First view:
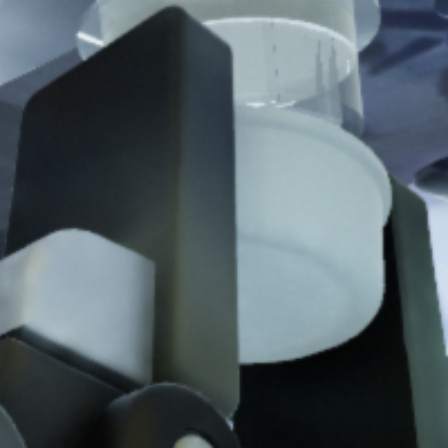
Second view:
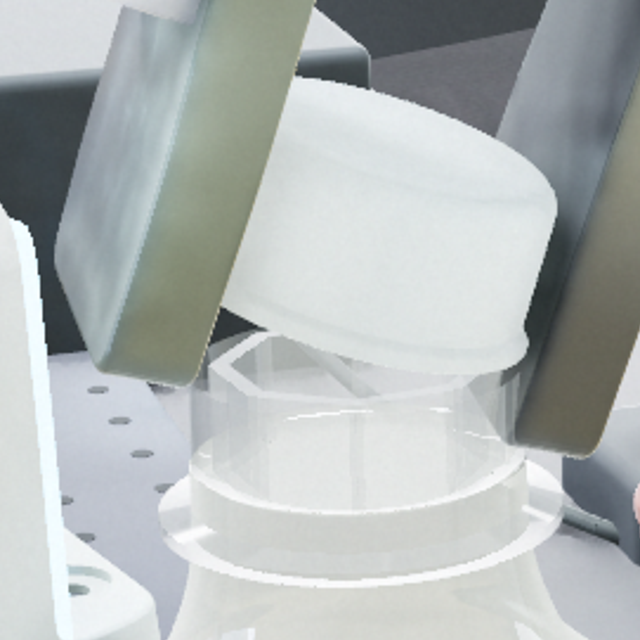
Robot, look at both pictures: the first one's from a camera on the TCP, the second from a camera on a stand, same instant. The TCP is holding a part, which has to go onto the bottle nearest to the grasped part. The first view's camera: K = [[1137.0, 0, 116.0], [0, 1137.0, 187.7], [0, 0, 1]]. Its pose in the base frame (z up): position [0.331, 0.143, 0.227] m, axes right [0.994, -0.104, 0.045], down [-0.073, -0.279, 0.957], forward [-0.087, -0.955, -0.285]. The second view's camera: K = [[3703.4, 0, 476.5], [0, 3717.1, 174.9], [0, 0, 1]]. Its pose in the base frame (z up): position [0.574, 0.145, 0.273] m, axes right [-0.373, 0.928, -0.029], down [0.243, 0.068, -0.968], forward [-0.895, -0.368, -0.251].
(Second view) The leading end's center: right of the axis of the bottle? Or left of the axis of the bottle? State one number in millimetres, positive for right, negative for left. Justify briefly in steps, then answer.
Leading end at (342, 291), bottle at (355, 360)
Gap along the axis ≈ 5.3 mm
Pushed straight on, it lands at (345, 359)
Its miss has a component of 10.3 px left
Scale that way ≈ 13.39 px/mm
Offset = 10.3 / 13.39 = 0.8 mm
Final answer: -0.8
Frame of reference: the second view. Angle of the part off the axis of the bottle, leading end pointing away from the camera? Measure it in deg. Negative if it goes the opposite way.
3
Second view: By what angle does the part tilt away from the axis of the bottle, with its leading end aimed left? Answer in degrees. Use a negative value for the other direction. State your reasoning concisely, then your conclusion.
Leading end at (342, 291)
10 mm back along its center line: (381, 167)
If it were straight, that would be at (337, 160)
The difference has a component of 44.2 px right
At about 13.57 px/mm, that's 44.2 / 13.57 = 3.3 mm
Its back end leans asin(3.3 / 10) = 19° that way, so its leading end points left
Final answer: 19
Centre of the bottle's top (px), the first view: (235, 142)
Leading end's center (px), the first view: (239, 195)
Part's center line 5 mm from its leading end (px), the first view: (238, 238)
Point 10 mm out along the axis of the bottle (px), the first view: (243, 240)
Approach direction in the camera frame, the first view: [-0.05, -0.96, 0.28]
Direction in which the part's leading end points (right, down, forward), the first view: [0.08, -0.82, 0.56]
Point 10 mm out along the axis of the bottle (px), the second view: (350, 230)
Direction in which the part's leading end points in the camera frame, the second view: [-0.30, 0.92, 0.27]
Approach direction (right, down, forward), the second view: [0.03, 0.97, 0.25]
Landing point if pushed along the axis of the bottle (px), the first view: (235, 144)
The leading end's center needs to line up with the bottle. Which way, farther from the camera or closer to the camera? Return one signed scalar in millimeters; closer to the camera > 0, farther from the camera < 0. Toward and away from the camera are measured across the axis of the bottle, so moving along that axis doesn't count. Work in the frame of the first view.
0.8
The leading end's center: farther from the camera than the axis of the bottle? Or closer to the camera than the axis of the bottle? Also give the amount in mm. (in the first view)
0.8 mm farther
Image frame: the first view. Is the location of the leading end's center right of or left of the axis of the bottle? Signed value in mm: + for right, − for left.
0.0
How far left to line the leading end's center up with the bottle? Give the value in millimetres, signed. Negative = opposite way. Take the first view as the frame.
0.0
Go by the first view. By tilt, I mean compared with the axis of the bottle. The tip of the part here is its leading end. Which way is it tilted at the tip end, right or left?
right
